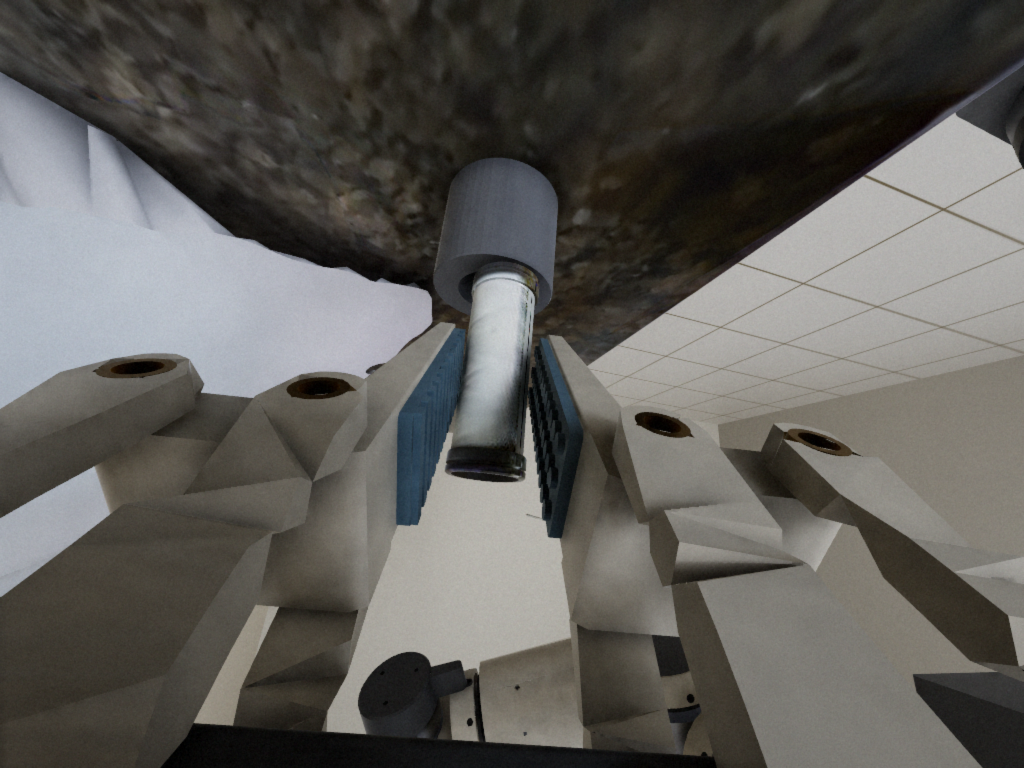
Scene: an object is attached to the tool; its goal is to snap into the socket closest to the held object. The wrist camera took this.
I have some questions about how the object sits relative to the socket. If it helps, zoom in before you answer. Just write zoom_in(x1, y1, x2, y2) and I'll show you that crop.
zoom_in(280, 140, 670, 530)
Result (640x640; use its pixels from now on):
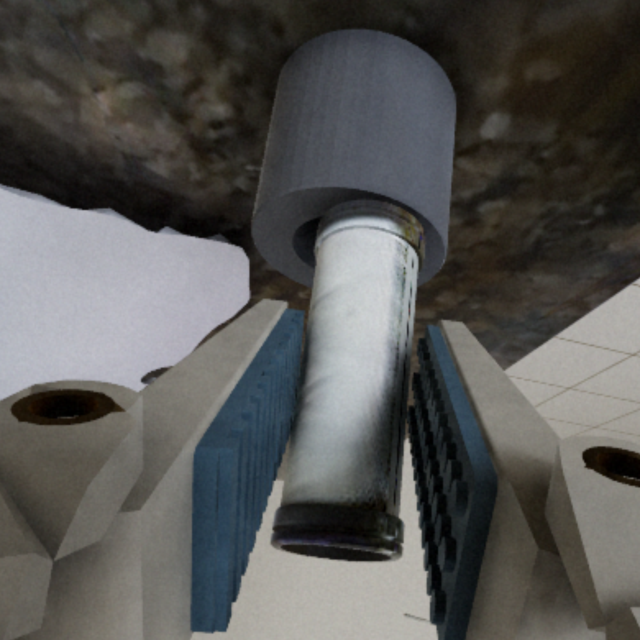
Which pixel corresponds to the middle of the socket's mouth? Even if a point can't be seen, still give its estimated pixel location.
[348, 250]
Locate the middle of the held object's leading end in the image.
[371, 234]
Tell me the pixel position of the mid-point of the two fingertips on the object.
[356, 374]
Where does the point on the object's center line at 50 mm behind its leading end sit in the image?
[343, 497]
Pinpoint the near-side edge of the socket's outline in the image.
[352, 215]
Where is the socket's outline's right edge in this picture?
[405, 257]
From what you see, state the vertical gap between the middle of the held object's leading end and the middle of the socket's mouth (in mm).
2.4 mm
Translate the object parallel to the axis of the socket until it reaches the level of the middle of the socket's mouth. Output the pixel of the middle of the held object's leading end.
[373, 223]
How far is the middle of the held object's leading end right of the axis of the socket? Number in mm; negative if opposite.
4.1
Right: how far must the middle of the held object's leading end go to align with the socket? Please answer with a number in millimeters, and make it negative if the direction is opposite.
-4.1
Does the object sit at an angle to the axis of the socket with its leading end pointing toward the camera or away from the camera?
away
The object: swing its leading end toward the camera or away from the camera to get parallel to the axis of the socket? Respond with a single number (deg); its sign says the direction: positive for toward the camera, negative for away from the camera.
3
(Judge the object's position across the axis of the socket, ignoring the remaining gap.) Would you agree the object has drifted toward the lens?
Yes
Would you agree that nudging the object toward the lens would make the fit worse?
Yes
